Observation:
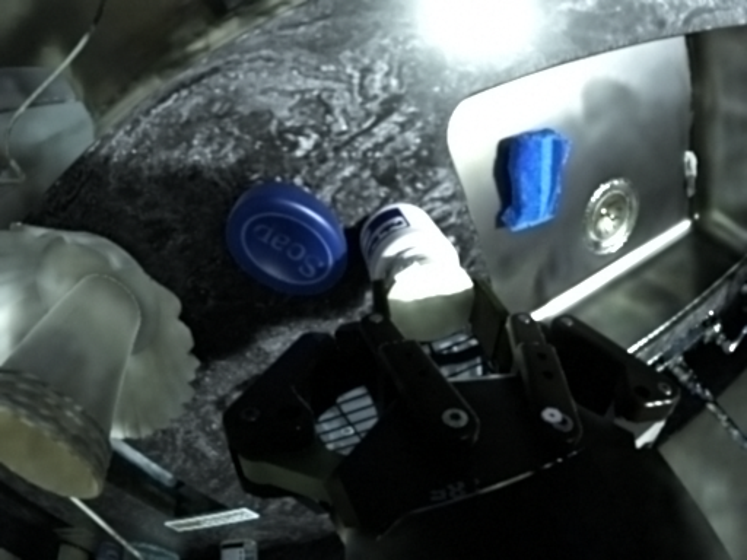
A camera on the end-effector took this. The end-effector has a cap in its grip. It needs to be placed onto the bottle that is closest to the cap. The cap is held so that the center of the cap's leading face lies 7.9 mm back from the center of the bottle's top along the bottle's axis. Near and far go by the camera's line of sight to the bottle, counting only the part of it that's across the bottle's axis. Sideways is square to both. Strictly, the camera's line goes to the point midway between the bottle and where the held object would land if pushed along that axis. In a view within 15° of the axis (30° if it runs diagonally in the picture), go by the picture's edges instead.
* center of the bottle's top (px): [424, 289]
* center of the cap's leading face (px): [428, 297]
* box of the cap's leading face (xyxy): [384, 258, 471, 332]
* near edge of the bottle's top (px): [409, 262]
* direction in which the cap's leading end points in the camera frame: [-0.04, -0.50, 0.86]
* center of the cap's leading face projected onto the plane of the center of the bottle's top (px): [423, 289]
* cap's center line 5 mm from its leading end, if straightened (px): [431, 303]
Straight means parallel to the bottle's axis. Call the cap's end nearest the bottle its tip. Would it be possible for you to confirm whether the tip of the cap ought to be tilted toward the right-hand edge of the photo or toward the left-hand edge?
It ought to be tilted toward the left-hand edge.
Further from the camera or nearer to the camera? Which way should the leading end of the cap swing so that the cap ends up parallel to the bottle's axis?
nearer
